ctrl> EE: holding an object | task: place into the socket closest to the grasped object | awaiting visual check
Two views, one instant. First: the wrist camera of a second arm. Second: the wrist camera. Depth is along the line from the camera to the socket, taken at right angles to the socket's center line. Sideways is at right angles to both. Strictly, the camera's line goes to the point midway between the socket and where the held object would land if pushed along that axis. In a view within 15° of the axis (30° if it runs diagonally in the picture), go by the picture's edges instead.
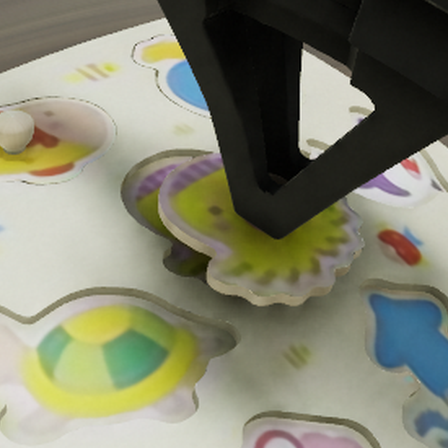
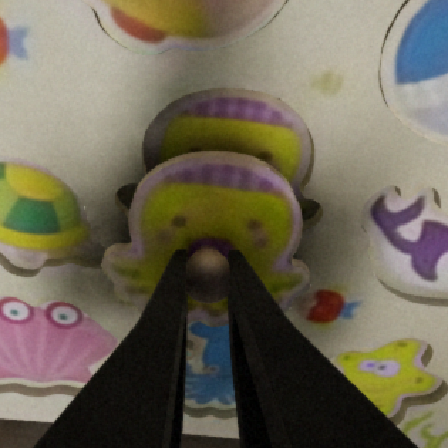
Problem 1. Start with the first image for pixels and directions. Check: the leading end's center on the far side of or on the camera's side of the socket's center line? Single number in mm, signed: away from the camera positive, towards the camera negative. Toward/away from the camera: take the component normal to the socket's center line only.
-8.7

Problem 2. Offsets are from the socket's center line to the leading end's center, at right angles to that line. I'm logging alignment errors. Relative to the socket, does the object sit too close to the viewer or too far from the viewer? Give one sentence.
It sits too close to the viewer.

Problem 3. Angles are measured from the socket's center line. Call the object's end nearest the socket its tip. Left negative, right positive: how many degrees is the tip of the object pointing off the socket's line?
4°

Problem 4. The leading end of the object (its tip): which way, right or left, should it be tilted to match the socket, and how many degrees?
Left, 4°

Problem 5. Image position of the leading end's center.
(263, 225)

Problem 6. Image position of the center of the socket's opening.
(222, 212)

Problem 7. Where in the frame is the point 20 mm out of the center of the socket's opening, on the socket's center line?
(238, 160)

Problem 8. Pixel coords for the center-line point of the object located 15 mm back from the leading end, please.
(274, 184)

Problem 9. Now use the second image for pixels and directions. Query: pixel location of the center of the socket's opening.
(222, 189)

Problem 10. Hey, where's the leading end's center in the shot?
(209, 247)

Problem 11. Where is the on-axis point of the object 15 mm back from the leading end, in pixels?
(212, 287)

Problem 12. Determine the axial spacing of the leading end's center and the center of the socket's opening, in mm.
7.9 mm

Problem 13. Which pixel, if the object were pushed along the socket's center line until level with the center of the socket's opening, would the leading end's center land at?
(207, 228)

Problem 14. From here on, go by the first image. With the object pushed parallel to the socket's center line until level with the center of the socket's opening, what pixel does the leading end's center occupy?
(255, 244)
